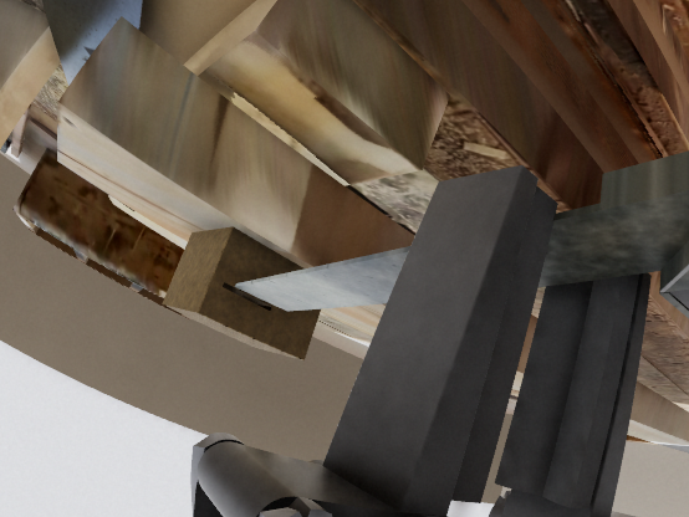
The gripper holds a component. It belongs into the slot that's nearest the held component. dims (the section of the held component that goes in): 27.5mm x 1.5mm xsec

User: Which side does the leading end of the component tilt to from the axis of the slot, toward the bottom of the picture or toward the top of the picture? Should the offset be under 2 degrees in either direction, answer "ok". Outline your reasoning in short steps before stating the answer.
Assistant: Leading end at (262, 297)
50 mm back along its center line: (314, 291)
If it were straight, that would be at (326, 304)
The difference has a component of 12.1 px toward the top of the picture
At about 2.74 px/mm, that's 12.1 / 2.74 = 4.4 mm
Its back end leans asin(4.4 / 50) = 5° that way, so its leading end points toward the bottom of the picture
Answer: down
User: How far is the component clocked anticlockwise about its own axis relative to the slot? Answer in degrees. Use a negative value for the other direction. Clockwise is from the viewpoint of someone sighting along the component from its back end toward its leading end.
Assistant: 0
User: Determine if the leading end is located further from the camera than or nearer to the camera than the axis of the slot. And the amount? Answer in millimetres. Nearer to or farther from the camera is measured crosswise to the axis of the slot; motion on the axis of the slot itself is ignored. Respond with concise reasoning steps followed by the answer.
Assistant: Leading end at (262, 297), slot at (247, 297)
Gap along the axis ≈ 18.0 mm
Pushed straight in, it lands at (244, 295)
Its miss has a component of 3.5 px nearer to the camera
Scale that way ≈ 1.85 px/mm
Offset = 3.5 / 1.85 = 1.9 mm
Answer: 1.9 mm nearer
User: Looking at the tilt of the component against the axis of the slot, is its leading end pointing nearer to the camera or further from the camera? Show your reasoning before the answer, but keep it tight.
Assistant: Leading end at (262, 297)
50 mm back along its center line: (314, 291)
If it were straight, that would be at (326, 304)
The difference has a component of 12.1 px nearer to the camera
At about 2.23 px/mm, that's 12.1 / 2.23 = 5.4 mm
Its back end leans asin(5.4 / 50) = 6° that way, so its leading end points further from the camera
Answer: further
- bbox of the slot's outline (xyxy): [222, 282, 272, 311]
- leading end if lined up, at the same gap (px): (265, 299)
